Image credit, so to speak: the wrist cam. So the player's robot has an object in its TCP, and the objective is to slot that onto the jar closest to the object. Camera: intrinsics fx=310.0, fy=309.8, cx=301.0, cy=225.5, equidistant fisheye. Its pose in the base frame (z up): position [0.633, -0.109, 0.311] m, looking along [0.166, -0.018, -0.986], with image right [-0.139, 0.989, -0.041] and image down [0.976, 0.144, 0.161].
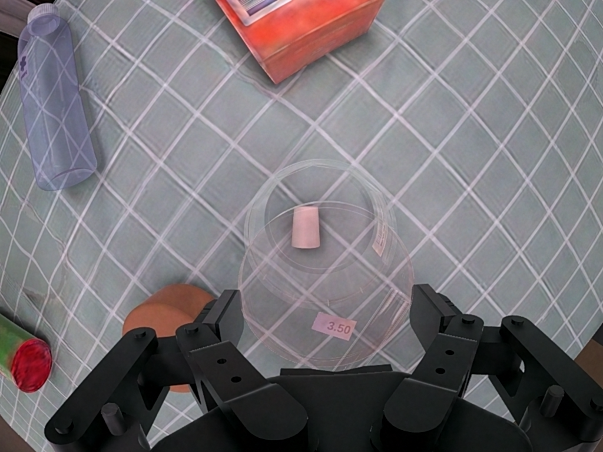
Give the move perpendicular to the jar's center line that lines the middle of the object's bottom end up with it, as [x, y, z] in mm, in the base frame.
[-21.1, -5.7, 0.0]

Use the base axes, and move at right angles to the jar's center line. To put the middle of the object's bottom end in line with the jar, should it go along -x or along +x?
-x

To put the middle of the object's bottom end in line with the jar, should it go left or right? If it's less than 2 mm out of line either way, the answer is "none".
none

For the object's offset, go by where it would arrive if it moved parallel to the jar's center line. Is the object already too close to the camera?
No

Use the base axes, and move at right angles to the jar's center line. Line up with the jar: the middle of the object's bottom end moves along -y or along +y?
-y

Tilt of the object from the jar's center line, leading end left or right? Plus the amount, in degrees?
0°

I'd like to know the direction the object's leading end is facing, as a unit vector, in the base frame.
[0.00, -0.01, -1.00]

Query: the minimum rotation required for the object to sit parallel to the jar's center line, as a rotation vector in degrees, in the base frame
[0, 0, 0]

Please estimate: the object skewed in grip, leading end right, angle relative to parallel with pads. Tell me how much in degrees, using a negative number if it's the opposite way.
0

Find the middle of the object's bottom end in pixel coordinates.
(326, 286)

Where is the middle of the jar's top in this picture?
(320, 237)

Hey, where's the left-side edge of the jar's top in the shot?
(247, 245)

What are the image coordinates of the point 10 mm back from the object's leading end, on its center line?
(327, 293)

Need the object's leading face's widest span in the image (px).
167 px

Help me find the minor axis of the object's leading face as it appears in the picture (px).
155 px

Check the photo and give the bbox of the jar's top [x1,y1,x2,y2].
[247, 162, 393, 306]

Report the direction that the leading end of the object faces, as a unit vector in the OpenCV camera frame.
[0.04, -0.16, 0.99]

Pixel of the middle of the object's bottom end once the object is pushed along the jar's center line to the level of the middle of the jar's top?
(325, 279)
